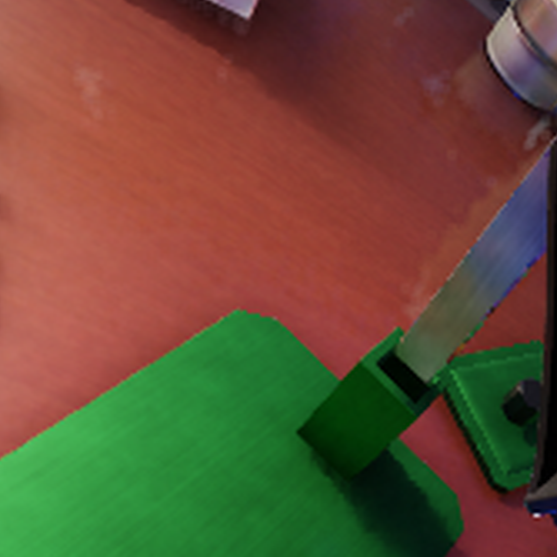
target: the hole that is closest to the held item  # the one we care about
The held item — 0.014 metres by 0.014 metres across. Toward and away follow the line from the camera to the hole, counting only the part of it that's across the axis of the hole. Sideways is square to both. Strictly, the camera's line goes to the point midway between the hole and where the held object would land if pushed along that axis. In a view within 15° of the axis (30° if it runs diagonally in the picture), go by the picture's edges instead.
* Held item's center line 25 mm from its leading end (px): (462, 306)
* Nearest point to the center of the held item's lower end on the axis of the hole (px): (420, 358)
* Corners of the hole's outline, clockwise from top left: (376, 363), (402, 341), (438, 377), (414, 401)
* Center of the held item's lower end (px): (419, 359)
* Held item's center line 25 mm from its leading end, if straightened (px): (466, 312)
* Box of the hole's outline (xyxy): [376, 341, 438, 401]
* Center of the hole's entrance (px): (408, 370)
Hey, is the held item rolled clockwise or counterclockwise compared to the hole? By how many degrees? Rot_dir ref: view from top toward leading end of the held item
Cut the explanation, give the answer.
1.5° clockwise
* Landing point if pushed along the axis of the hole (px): (407, 371)
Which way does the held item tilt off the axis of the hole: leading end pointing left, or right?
Right
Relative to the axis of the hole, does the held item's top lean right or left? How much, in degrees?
4.1° left
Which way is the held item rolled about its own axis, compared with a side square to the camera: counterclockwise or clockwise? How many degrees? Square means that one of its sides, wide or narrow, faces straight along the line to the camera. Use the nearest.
5.9° clockwise
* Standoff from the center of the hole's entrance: 7 mm
